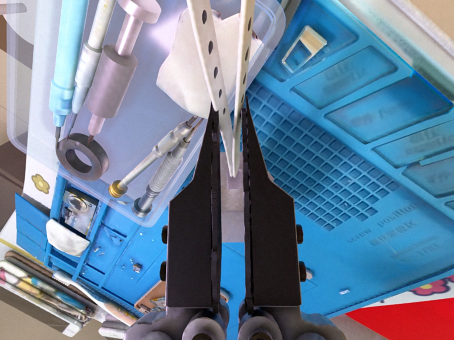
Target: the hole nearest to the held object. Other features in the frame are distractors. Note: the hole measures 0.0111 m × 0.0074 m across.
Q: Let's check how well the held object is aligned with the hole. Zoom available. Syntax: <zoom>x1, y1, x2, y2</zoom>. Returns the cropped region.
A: <zoom>190, 120, 290, 220</zoom>
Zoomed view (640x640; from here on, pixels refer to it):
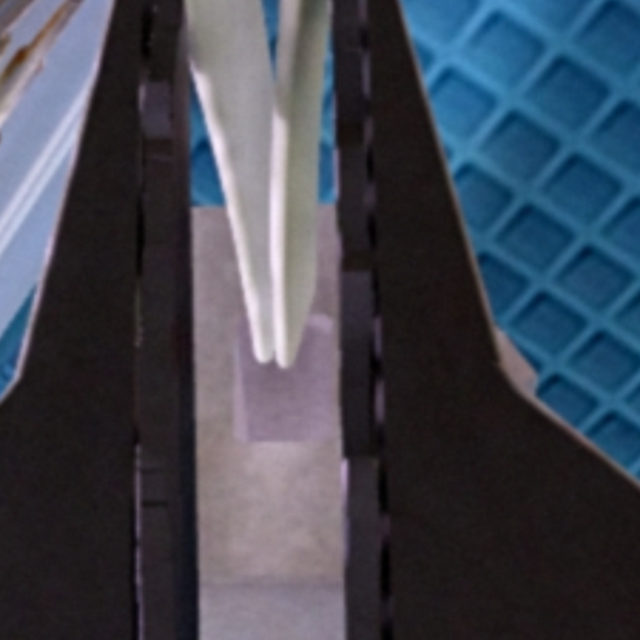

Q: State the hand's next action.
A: Swing the held object's tail end 4 deg away from the viewer, pivoting on its leading end. Roll it 15 deg anticlockwise, as seen from its tail end. Move the held object 3 mm toward the viewer. Then push it straight in.

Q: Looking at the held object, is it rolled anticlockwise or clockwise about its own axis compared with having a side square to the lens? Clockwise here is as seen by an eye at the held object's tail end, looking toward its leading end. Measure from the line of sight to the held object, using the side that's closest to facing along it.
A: clockwise
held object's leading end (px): [285, 321]
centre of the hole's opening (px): [283, 376]
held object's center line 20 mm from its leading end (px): [276, 175]
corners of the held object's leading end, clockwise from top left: [279, 274], [317, 283], [292, 369], [253, 360]
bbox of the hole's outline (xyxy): [233, 313, 334, 442]
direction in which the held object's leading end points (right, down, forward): [0.06, 0.47, 0.88]
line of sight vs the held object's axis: 28 deg
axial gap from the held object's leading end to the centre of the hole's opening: 3 mm
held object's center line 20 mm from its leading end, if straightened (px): [275, 157]
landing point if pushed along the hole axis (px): [287, 340]
